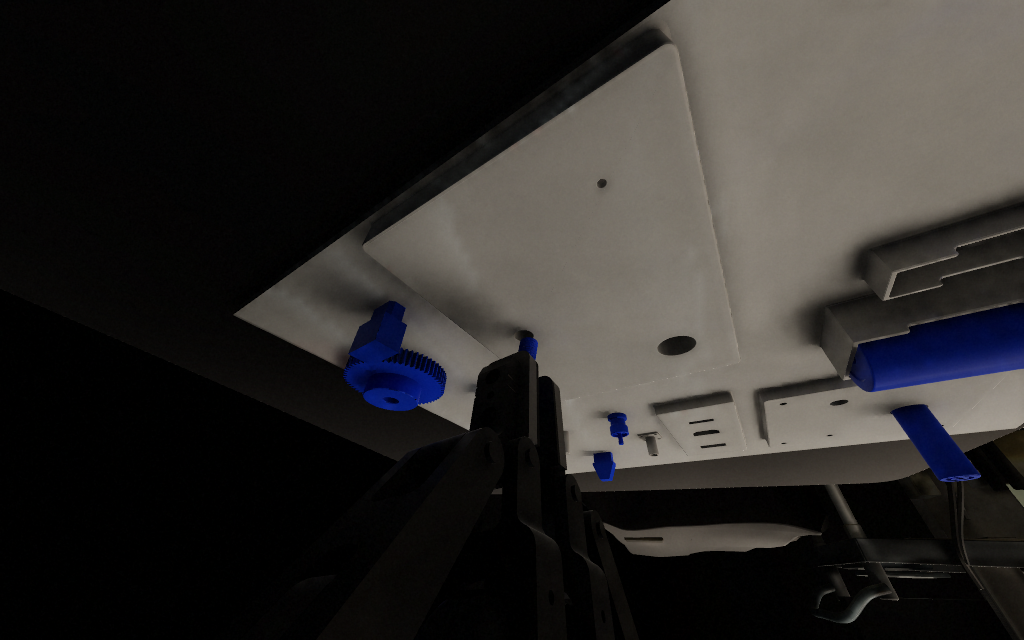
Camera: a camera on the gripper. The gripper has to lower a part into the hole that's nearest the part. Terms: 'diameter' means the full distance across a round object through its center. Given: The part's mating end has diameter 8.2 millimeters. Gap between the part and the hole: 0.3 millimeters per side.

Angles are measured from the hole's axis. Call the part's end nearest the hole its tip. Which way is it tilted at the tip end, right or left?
right
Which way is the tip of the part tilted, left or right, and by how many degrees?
Right, 8 degrees
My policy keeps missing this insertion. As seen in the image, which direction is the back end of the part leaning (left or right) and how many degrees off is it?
Left, 8 degrees
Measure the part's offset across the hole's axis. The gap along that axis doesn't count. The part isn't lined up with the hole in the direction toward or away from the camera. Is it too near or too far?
Too near
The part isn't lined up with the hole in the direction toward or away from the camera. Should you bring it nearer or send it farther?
Farther
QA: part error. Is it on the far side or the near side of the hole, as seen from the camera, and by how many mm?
Near side, 2 mm
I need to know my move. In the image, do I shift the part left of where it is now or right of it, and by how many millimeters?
Left of it, 3 mm
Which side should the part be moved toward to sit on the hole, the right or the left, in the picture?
left
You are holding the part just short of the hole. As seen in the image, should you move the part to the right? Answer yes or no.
No
